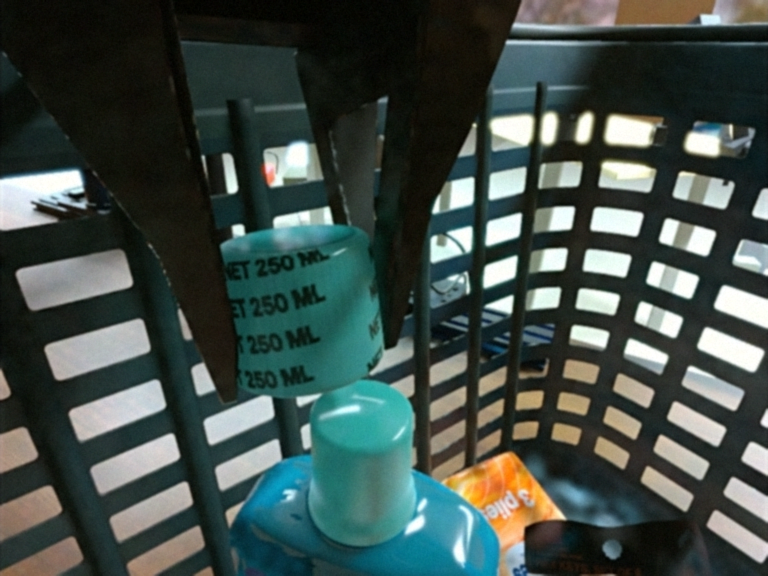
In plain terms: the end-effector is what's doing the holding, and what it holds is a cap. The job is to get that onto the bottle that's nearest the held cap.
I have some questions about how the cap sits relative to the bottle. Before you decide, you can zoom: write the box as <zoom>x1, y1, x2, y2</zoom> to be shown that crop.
<zoom>80, 216, 440, 576</zoom>
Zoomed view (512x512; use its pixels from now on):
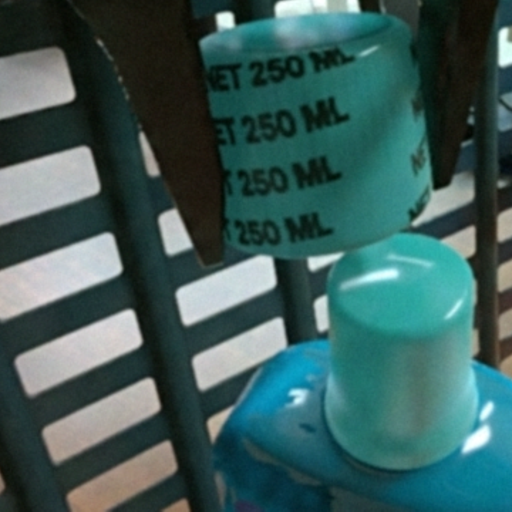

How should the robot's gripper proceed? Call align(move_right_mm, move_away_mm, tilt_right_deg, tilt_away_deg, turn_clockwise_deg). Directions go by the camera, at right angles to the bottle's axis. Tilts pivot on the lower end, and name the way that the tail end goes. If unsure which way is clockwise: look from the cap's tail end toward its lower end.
align(11.2, -2.1, 4, -10, 0)

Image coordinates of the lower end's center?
[326, 207]

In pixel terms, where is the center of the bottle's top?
[400, 276]

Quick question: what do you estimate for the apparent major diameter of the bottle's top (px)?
148 px

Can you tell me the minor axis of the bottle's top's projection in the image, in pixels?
102 px

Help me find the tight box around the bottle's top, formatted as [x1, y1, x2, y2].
[326, 230, 473, 332]

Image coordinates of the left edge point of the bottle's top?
[325, 281]

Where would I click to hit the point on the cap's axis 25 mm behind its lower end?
[305, 51]

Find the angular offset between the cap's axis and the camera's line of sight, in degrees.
64°

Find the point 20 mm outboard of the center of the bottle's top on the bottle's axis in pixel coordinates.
[398, 174]

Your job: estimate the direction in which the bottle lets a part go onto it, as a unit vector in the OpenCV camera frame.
[-0.01, 0.89, 0.46]

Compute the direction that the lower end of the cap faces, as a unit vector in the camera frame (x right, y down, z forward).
[0.07, 0.95, 0.31]

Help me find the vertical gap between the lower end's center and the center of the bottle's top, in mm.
13.1 mm

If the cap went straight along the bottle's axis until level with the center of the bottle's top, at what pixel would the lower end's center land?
[331, 272]
